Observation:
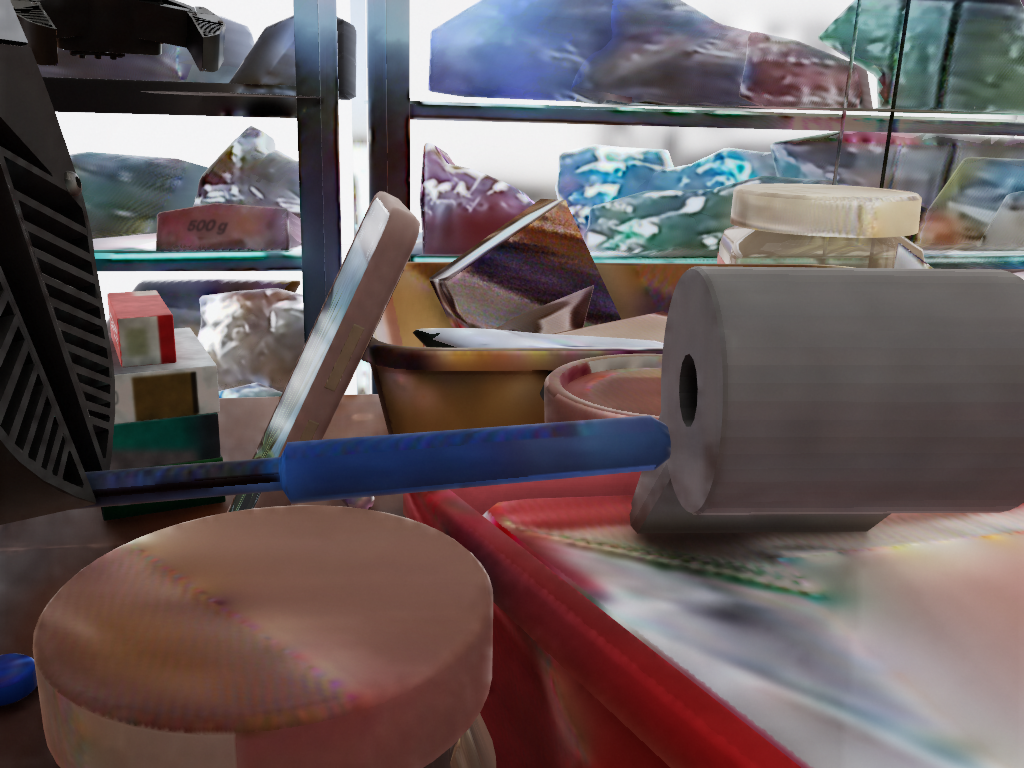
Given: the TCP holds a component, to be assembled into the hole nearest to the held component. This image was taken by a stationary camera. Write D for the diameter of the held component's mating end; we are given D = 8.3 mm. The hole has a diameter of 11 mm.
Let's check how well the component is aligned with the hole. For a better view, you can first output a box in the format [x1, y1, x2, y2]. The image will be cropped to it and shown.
[420, 200, 810, 590]
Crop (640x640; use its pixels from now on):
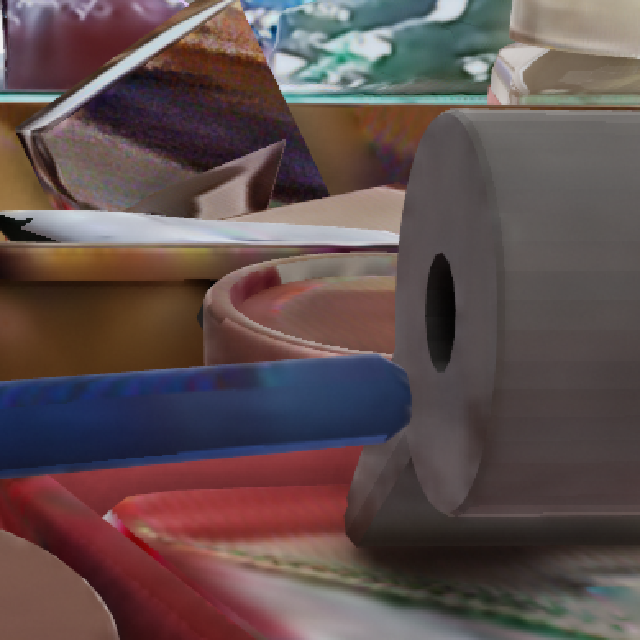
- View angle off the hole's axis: 76 deg
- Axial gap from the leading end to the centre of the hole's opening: 4.4 mm
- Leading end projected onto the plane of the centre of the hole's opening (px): (454, 396)
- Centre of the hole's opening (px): (439, 312)
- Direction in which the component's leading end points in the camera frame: [1.00, -0.08, 0.06]
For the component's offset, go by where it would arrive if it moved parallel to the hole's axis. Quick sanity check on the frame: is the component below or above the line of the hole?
Below
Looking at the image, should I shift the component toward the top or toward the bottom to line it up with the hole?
Shift it toward the top of the image.
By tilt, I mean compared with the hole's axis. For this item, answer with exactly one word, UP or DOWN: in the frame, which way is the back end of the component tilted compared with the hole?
DOWN
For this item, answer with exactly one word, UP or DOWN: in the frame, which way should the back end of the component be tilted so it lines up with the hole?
UP
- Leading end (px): (405, 396)
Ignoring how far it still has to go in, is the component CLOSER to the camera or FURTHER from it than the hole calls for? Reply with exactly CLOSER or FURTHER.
CLOSER
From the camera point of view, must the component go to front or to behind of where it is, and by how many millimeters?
To behind, 5.0 mm
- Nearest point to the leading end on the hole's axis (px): (391, 312)
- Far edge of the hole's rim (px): (425, 314)
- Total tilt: 5 deg
